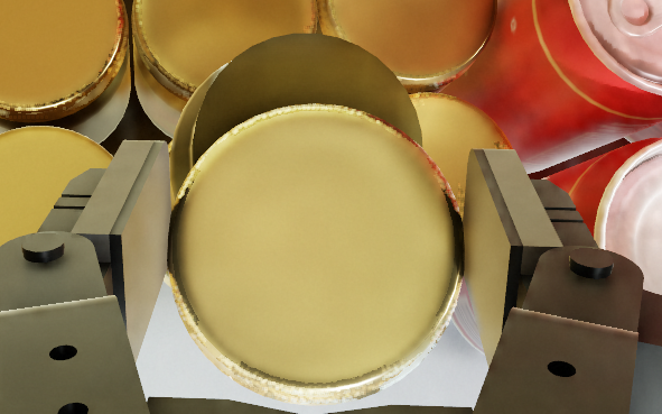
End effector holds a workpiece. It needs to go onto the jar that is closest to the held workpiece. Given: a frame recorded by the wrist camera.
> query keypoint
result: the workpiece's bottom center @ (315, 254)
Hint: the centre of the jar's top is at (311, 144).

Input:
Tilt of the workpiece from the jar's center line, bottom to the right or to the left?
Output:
Right
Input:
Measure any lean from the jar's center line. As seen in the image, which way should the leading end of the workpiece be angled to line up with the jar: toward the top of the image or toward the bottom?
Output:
top
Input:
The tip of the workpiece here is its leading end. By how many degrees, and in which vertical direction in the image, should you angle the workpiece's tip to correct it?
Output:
9° up
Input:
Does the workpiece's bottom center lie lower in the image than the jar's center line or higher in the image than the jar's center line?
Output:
Lower
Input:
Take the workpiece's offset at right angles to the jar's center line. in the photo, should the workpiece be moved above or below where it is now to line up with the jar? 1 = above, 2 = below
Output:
1
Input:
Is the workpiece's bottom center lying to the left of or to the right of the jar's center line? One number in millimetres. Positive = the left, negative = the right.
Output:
0.5
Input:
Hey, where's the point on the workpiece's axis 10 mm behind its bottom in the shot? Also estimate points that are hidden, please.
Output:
(315, 241)
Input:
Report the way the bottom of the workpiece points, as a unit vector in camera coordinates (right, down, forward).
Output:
[0.02, 0.34, 0.94]
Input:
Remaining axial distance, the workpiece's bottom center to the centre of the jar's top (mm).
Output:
Unclear when looking along the axis: roughly 2 to 21 mm. A side view would help.
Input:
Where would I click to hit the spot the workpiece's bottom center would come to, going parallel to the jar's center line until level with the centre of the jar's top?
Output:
(308, 257)
